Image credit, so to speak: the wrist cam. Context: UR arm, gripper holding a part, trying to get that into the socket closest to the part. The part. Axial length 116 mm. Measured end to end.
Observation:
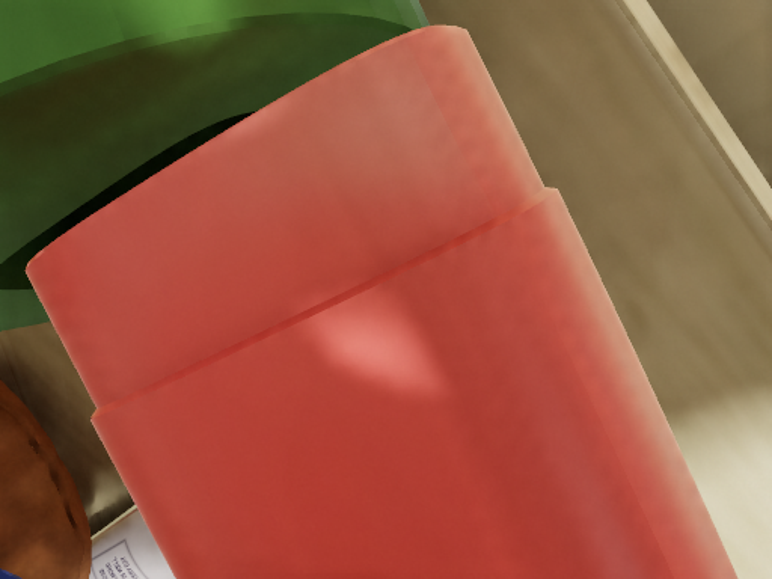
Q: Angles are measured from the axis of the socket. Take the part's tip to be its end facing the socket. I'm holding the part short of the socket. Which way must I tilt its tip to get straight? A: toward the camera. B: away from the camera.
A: B

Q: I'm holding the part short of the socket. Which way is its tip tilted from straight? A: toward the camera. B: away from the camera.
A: A

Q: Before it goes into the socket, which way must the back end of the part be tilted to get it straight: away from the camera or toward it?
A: The back end must be tilted 12° toward the camera.

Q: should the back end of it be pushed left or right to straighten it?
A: left

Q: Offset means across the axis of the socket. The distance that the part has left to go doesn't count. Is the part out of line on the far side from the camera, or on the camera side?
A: On the camera side, 38 mm.

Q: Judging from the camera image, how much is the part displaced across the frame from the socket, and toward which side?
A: 9 mm toward the right
